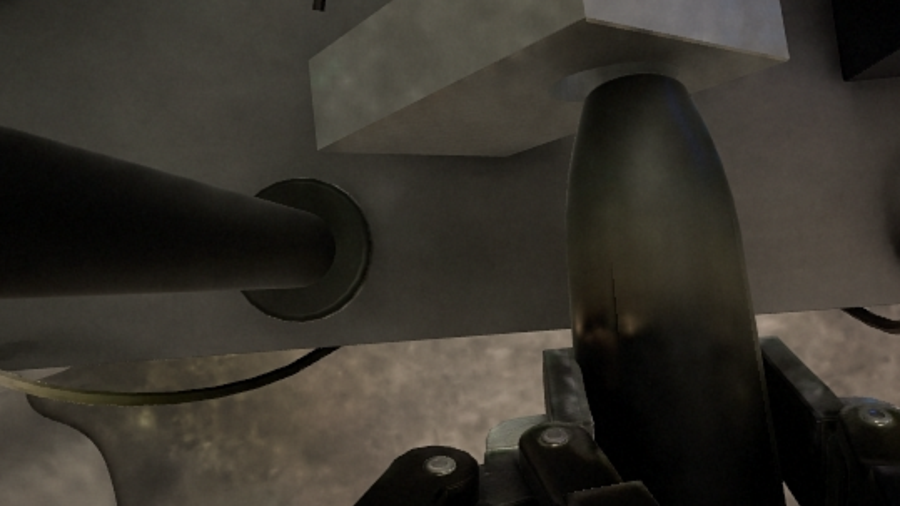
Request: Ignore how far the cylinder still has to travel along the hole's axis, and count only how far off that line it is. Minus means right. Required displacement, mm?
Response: 4.8 mm

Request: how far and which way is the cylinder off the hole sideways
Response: 4.8 mm right

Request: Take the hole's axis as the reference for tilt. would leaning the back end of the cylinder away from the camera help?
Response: yes

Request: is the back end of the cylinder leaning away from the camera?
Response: no

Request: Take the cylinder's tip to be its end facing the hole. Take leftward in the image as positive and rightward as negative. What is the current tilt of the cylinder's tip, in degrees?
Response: -2°

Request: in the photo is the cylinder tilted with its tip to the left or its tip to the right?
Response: right

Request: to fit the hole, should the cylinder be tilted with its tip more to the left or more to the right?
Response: left

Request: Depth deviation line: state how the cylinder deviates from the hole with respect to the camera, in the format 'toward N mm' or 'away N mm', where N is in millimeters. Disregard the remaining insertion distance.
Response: toward 9.7 mm

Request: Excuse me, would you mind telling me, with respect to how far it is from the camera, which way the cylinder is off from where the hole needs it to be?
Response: Too near the camera
